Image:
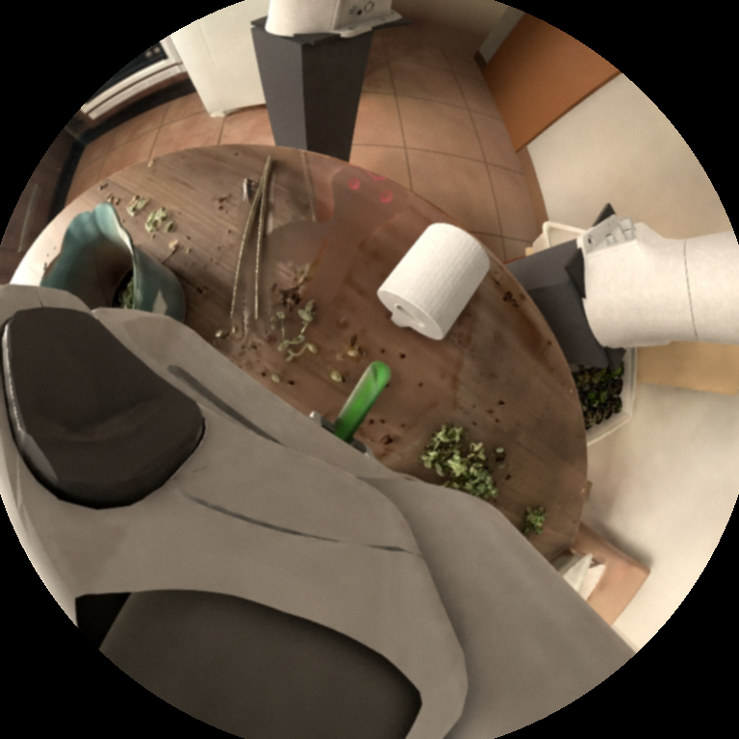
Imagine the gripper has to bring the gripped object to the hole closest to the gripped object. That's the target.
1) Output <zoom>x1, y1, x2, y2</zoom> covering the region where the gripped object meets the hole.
<zoom>310, 300, 490, 480</zoom>
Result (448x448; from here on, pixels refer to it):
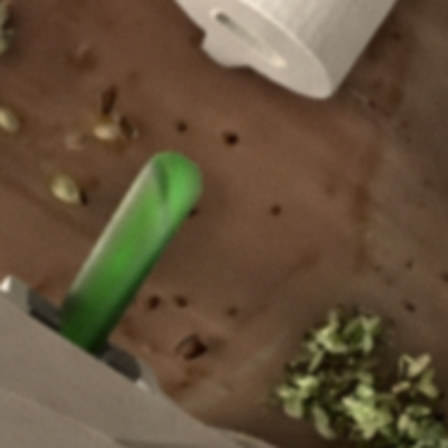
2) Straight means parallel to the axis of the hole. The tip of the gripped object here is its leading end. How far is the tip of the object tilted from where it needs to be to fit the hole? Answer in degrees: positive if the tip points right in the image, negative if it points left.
-3.0°
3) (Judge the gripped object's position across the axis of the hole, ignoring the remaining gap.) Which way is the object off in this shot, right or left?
It's off to the right.
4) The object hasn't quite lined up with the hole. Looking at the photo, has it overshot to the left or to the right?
It has overshot to the right.
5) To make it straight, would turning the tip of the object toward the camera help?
Yes
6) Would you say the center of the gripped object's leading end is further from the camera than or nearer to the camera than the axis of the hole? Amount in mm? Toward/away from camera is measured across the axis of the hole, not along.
Hard to tell from this view: somewhere between 1.0 mm nearer and 9.0 mm further. A closer look or another angle would help.
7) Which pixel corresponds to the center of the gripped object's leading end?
(186, 159)
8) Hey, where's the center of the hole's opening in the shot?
(248, 38)
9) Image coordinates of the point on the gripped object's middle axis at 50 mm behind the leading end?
(75, 328)
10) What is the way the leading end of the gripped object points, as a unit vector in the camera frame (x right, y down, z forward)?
[0.54, -0.83, 0.15]
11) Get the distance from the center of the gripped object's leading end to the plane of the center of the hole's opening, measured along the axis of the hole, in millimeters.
33.9 mm
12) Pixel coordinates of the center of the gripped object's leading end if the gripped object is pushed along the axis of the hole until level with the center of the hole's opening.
(263, 51)
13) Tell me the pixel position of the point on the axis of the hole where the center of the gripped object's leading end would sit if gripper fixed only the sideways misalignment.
(169, 146)
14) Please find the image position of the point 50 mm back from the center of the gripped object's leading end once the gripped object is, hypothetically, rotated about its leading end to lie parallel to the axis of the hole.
(69, 318)
